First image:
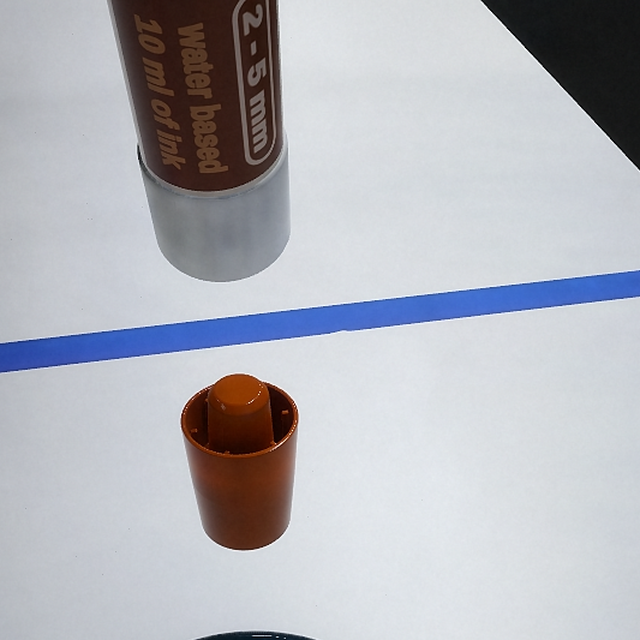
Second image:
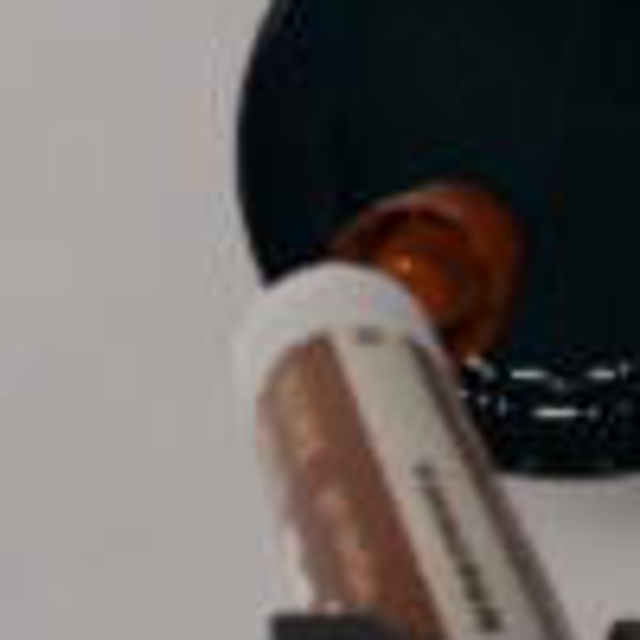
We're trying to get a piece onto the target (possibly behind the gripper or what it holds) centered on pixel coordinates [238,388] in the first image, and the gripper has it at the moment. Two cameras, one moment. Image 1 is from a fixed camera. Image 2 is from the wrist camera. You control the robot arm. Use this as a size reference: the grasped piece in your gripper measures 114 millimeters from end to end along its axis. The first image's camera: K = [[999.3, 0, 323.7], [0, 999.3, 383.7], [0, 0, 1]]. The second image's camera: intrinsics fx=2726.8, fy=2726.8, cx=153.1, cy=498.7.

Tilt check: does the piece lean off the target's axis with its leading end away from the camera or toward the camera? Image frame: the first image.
Away

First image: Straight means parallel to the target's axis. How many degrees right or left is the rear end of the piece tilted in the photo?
2.5° left.

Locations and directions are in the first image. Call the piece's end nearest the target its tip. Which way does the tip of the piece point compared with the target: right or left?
Right

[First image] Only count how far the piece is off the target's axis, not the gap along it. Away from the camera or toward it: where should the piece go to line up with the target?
Toward it

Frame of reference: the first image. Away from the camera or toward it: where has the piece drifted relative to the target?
Away from it
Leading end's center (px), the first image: (223, 228)
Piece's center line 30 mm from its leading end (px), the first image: (199, 49)
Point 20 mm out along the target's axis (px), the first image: (231, 277)
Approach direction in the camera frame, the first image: [-0.01, 0.76, 0.65]
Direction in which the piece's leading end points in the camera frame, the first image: [0.00, 0.51, 0.86]
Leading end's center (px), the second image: (333, 358)
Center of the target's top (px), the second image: (404, 300)
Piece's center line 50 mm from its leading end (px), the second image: (414, 571)
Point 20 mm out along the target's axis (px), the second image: (366, 341)
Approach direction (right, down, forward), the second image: [0.26, -0.26, 0.93]
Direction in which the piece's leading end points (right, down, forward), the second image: [-0.06, -0.36, 0.93]
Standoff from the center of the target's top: 26.7 mm
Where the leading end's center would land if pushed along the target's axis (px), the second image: (386, 302)
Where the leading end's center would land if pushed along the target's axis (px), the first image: (233, 381)

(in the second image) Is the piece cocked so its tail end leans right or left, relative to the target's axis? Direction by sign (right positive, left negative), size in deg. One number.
+18.1

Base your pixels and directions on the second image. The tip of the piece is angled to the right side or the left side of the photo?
It is angled to the left side.
